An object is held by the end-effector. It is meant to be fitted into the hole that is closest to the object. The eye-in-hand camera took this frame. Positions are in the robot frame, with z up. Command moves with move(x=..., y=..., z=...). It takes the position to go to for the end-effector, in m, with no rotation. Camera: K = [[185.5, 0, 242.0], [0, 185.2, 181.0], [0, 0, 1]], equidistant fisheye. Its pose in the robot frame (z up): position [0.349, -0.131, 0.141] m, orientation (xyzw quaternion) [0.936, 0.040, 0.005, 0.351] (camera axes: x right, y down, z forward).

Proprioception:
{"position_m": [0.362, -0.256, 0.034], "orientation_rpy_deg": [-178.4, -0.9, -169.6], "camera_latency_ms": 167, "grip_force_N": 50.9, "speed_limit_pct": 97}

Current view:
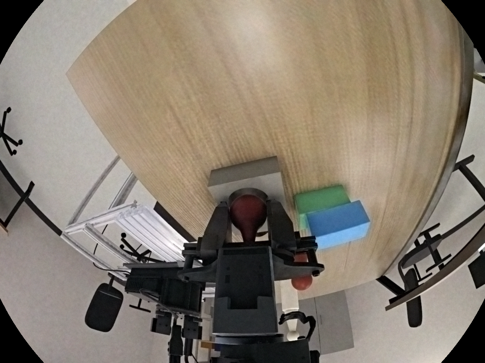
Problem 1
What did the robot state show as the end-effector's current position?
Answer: [0.362, -0.256, 0.034]

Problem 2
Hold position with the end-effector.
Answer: move(x=0.362, y=-0.256, z=0.034)
